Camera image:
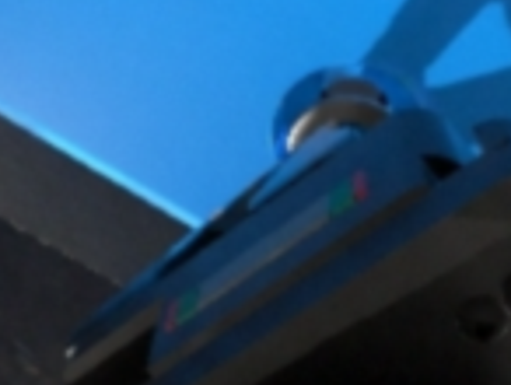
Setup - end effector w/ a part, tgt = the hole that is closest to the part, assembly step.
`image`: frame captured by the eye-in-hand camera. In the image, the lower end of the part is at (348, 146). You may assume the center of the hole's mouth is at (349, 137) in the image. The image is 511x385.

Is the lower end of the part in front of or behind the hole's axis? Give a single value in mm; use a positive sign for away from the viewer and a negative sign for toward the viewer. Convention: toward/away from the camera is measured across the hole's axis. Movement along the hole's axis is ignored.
-0.4

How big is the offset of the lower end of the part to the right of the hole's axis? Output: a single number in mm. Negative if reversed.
+0.1

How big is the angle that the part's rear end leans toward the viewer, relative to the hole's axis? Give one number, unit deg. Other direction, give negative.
-7.0

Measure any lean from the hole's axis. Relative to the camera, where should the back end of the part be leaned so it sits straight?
Toward the camera
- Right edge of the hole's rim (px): (426, 148)
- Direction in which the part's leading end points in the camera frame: [0.09, -0.50, 0.86]
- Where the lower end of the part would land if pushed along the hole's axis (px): (350, 136)
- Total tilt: 7.3°
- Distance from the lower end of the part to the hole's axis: 0.5 mm
